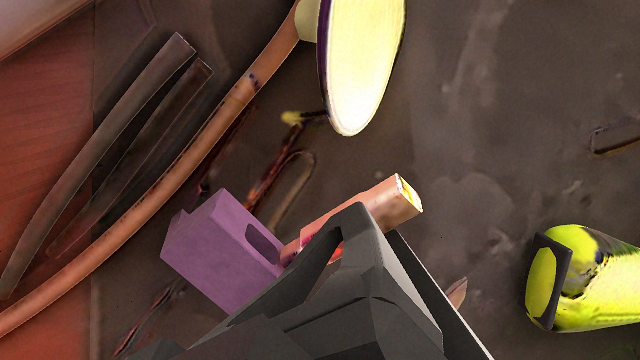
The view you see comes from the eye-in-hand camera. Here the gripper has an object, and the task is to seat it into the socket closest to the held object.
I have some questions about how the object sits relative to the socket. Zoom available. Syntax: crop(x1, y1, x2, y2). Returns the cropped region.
crop(200, 130, 430, 360)
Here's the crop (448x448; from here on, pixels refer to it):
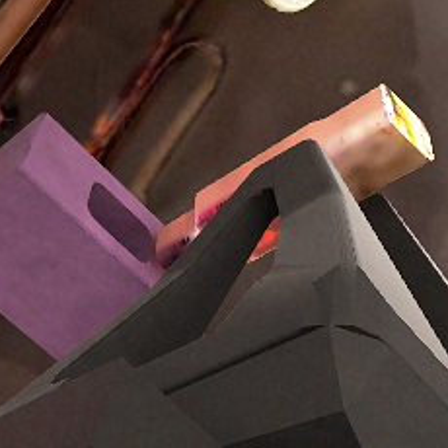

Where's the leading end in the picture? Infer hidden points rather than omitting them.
[175, 255]

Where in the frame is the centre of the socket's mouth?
[120, 222]

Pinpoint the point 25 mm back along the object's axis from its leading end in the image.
[264, 203]

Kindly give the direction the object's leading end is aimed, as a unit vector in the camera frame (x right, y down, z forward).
[-0.74, 0.50, 0.45]

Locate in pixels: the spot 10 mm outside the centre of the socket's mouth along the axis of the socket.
[156, 195]

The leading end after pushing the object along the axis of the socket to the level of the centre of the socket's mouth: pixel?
[165, 262]

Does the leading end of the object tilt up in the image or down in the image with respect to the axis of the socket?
Up

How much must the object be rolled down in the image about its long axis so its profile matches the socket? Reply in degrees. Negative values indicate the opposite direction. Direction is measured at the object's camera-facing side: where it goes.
-10

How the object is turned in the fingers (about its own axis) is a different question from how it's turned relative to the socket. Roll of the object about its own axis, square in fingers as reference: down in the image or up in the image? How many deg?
11 degrees down

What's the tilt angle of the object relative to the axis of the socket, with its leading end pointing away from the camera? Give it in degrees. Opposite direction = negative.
+11

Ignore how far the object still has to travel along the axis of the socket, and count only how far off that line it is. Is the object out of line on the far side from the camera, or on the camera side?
On the far side from the camera, 5.9 mm.

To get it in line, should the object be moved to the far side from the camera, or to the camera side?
To the camera side, 5.9 mm.
